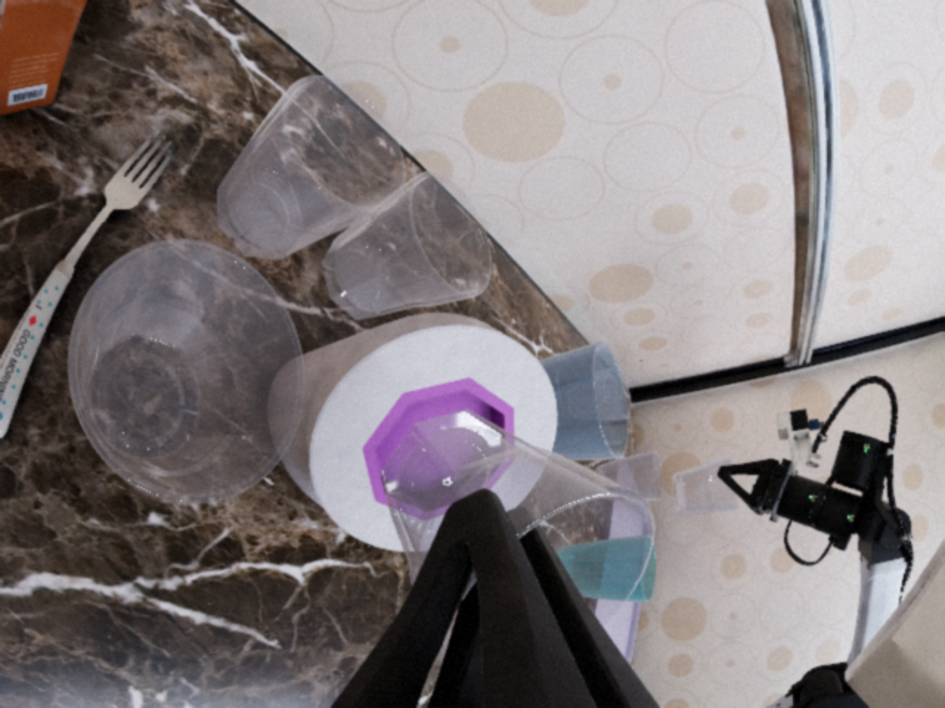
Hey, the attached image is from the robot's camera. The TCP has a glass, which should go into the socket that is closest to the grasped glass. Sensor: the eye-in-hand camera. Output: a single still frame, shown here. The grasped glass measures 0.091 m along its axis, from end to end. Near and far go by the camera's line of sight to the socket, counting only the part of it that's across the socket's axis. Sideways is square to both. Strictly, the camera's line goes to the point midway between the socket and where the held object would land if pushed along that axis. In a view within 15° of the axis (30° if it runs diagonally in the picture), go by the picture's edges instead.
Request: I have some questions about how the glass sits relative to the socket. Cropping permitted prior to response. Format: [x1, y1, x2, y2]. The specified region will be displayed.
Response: [280, 310, 570, 600]
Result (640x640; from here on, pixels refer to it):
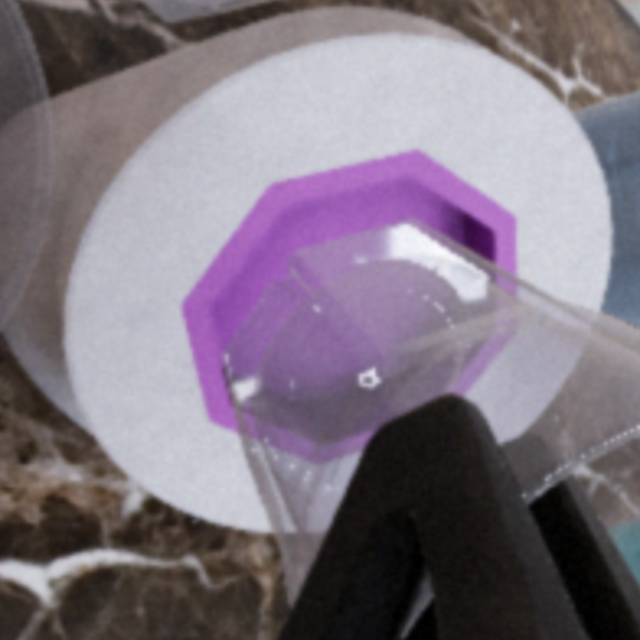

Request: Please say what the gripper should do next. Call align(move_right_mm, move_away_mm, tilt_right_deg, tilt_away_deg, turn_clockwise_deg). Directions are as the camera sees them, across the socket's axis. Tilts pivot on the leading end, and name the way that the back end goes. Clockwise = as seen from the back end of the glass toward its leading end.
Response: align(3.8, -0.5, -5, 3, 0)
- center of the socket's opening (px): (363, 320)
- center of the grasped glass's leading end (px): (369, 360)
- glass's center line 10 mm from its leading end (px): (388, 383)
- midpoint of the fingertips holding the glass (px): (467, 445)
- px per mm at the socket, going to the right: 4.4
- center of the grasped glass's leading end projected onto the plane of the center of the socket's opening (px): (350, 330)
